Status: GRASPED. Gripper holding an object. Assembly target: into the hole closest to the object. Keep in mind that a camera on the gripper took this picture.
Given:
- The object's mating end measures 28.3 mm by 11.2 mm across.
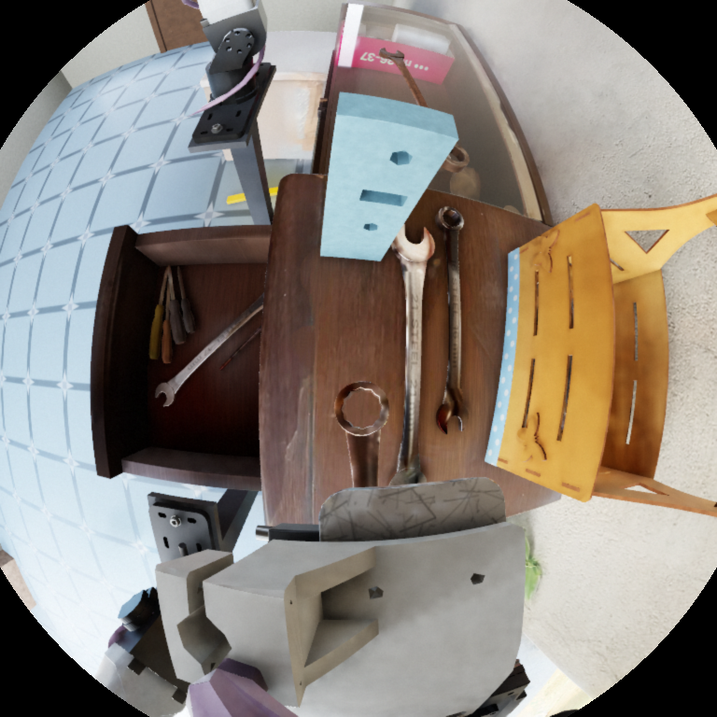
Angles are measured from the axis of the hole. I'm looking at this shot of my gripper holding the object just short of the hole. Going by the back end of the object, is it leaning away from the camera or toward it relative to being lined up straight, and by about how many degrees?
Toward the camera, 10.6°
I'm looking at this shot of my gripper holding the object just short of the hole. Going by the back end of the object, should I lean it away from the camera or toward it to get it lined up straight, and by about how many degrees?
Away from the camera, 10.6°
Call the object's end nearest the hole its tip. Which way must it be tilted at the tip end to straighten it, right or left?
right
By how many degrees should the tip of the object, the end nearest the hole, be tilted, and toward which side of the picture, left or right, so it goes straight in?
4.5° to the right
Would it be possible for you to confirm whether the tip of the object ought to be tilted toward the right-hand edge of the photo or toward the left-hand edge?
It ought to be tilted toward the right-hand edge.
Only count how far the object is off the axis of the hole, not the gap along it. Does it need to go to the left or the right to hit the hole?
right
